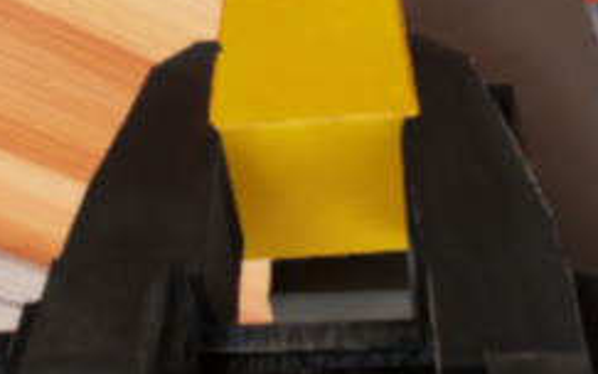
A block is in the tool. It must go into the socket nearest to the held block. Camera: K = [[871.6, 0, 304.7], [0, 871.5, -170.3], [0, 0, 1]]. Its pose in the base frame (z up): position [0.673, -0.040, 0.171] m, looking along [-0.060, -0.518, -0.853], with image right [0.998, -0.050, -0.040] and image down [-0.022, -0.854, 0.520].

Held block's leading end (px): [328, 172]
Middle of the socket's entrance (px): [443, 157]
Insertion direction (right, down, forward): [0.11, 0.85, 0.51]
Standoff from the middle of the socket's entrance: 4 mm
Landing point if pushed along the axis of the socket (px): [331, 188]
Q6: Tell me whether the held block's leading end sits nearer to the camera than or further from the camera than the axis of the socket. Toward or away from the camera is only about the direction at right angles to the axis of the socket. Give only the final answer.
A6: Nearer
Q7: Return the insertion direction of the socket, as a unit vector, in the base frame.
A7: [0.06, -1.00, 0.00]
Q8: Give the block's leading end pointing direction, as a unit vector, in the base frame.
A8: [0.05, -1.00, 0.01]
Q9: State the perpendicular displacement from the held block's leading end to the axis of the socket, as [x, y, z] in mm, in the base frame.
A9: [18.7, 1.2, -5.2]
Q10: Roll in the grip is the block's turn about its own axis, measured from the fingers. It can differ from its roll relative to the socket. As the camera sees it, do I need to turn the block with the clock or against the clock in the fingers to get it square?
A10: with
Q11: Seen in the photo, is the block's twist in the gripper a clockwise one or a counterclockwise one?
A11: It's a counterclockwise twist.
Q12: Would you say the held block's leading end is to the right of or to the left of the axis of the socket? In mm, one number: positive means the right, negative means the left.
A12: -19
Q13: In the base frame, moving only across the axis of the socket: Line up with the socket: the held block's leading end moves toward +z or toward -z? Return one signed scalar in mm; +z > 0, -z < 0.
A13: -5
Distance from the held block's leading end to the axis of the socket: 19 mm
